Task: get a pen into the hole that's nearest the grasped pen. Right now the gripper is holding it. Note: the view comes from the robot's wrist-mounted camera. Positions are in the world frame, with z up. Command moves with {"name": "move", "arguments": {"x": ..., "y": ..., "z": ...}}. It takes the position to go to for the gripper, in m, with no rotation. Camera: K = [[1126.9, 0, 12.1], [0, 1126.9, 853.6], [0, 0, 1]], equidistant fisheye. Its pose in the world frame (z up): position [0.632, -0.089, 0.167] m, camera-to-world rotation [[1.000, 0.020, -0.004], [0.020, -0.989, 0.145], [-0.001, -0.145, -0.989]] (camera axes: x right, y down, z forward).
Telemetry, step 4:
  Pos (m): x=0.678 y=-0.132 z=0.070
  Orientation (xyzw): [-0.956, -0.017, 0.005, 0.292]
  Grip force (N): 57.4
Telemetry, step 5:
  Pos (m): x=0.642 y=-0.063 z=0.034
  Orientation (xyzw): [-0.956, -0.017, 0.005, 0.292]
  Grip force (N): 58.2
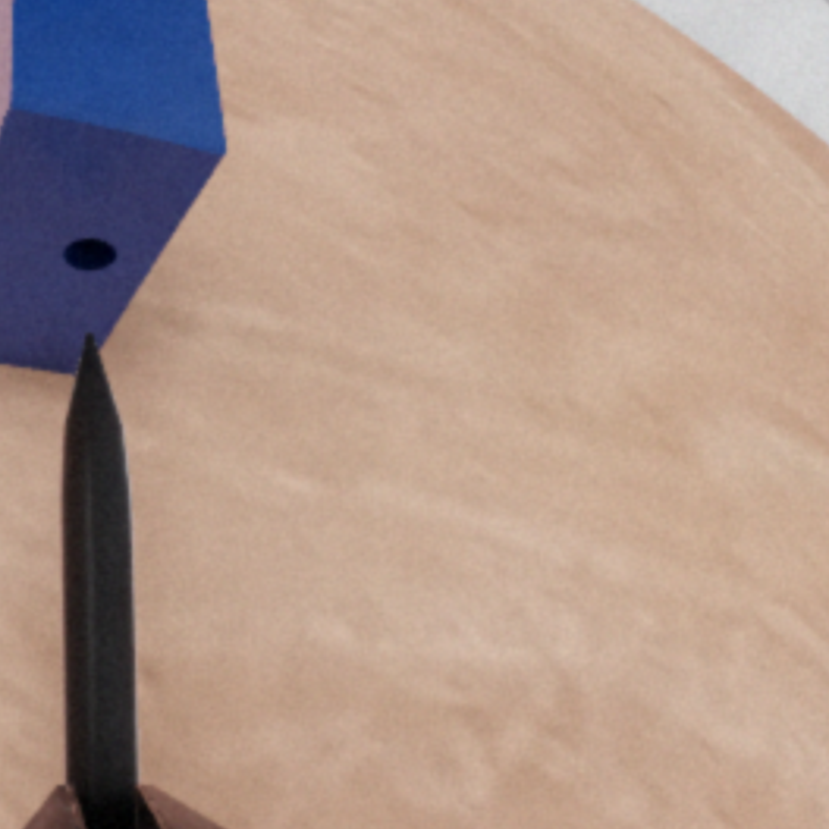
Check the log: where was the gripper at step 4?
x=0.678 y=-0.132 z=0.070
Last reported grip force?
58.2 N
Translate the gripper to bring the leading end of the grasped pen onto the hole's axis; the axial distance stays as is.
{"name": "move", "arguments": {"x": 0.642, "y": -0.063, "z": 0.032}}
